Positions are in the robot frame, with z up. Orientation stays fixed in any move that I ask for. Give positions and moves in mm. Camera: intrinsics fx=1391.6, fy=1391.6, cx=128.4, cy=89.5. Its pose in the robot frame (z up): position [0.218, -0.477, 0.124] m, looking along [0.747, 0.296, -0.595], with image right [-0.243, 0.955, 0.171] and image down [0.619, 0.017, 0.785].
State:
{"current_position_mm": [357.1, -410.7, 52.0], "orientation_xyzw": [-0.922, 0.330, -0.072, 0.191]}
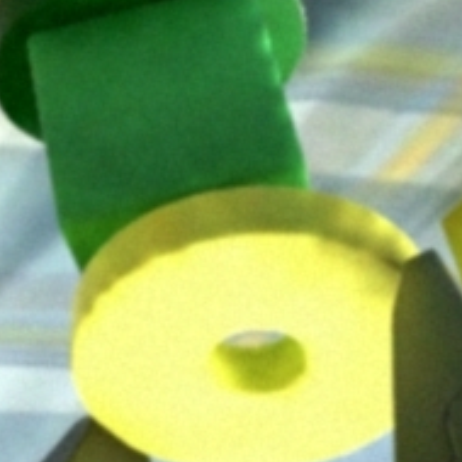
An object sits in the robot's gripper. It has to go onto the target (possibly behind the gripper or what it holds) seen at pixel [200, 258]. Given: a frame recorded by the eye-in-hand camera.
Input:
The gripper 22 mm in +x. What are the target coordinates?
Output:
[379.1, -410.7, 52.0]
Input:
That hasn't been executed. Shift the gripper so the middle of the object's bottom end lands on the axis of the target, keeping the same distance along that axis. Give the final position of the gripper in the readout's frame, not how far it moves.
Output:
[357.4, -415.5, 52.0]
